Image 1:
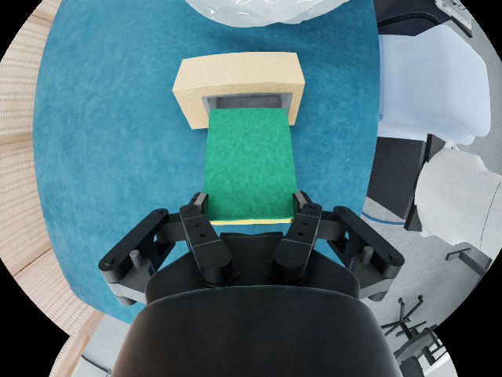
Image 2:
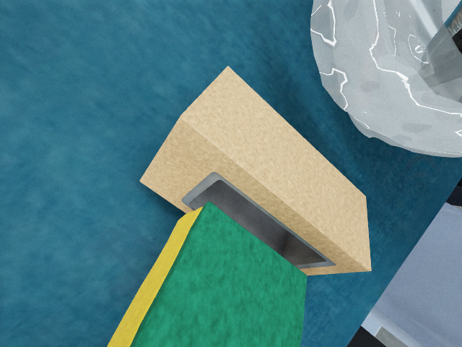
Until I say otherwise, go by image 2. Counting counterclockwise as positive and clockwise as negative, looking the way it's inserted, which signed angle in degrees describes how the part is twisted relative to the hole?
-2.9°

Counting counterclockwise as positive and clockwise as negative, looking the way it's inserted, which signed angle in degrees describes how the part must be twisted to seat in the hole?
2.9°

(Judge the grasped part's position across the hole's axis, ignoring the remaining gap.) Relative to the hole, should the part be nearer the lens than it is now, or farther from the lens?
Nearer

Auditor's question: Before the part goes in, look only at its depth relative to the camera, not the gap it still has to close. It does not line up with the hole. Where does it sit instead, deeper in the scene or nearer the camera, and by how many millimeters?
Deeper in the scene, 6 mm

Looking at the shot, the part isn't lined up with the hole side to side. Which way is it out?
Left
